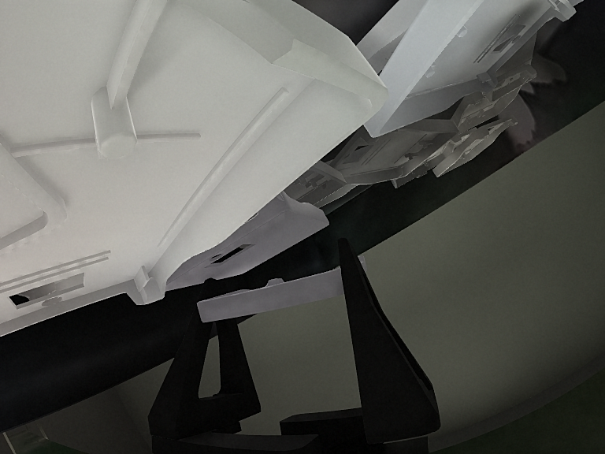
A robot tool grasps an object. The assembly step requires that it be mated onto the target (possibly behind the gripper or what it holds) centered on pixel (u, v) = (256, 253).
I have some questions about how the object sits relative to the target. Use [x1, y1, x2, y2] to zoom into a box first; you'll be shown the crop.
[120, 100, 430, 410]
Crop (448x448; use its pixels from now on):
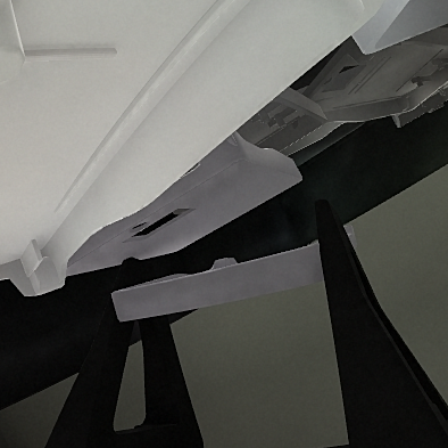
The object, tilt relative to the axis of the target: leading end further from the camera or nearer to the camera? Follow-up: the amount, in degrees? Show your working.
If it were straight, the object would be seen about 88° from end-on
It's seen about 91° from end-on
Its back end leans 91 - 88 = 3° further from the camera, so its leading end points nearer to the camera
=> nearer, 3°
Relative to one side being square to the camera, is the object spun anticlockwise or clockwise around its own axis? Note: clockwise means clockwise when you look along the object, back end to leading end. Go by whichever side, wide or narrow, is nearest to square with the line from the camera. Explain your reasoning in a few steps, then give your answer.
Across its leading end, its midline runs from (173, 272) to (339, 230)
Square to the camera, that would run from (163, 276) to (338, 229)
So it's rolled about 21° anticlockwise
=> anticlockwise
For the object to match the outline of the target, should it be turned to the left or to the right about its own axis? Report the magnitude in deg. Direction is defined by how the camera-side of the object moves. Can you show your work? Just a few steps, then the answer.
Across its leading end, its midline runs from (173, 272) to (339, 230)
Matched to the target, that would run from (171, 273) to (340, 229)
So it's rolled about 3° to the left
=> right, 3°
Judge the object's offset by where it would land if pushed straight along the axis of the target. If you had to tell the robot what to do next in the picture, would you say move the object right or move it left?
I'd say move it left.
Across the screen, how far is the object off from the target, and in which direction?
11.5 mm to the right
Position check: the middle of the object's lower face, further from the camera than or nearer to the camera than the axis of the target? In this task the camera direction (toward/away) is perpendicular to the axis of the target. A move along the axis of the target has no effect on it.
further
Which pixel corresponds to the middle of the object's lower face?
(251, 253)
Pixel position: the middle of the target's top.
(197, 221)
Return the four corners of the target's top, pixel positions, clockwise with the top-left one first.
(43, 282), (244, 157), (305, 178), (176, 252)
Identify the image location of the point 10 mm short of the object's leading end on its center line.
(258, 280)
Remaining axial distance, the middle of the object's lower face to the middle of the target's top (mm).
17.4 mm
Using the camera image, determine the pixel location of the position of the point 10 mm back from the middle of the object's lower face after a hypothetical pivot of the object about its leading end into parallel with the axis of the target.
(263, 278)
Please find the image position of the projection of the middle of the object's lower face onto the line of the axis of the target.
(221, 267)
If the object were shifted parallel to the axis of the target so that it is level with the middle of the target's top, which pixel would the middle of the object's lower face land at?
(229, 211)
